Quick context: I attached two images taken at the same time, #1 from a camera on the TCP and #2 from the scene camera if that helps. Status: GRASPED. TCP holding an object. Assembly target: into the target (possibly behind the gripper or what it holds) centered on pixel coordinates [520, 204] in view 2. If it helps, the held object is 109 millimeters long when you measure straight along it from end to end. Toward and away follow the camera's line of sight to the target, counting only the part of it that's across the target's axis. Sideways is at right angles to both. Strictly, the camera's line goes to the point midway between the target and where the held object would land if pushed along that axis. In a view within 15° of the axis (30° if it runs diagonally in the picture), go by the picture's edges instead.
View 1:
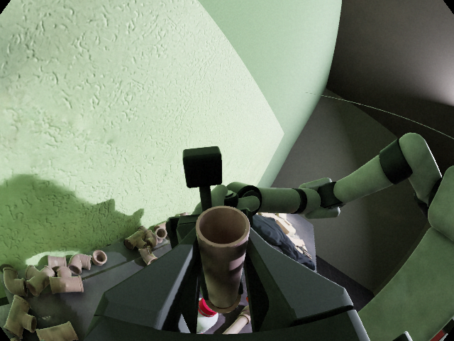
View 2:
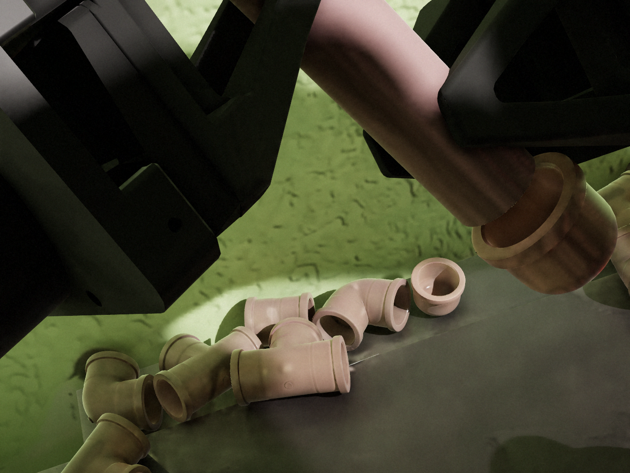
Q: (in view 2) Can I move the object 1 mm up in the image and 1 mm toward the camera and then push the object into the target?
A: Not yet. That move goes the wrong way. Swing the object's tail end 4 deg down in the image, pivoting on its leading end. Shift the object 1 mm up in the image and 1 mm away from the camera. Then push it straight in.
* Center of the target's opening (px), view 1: (222, 295)
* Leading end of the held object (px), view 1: (223, 295)
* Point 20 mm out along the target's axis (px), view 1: (222, 290)
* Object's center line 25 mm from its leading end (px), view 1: (223, 286)
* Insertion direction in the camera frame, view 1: [-0.01, 0.78, 0.62]
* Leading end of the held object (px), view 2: (496, 189)
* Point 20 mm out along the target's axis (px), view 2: (472, 162)
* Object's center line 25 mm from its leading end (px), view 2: (436, 129)
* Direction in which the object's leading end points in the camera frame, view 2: [0.70, 0.61, 0.38]
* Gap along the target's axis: 10 mm
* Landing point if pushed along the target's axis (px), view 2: (519, 210)
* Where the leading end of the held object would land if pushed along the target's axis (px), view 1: (223, 297)
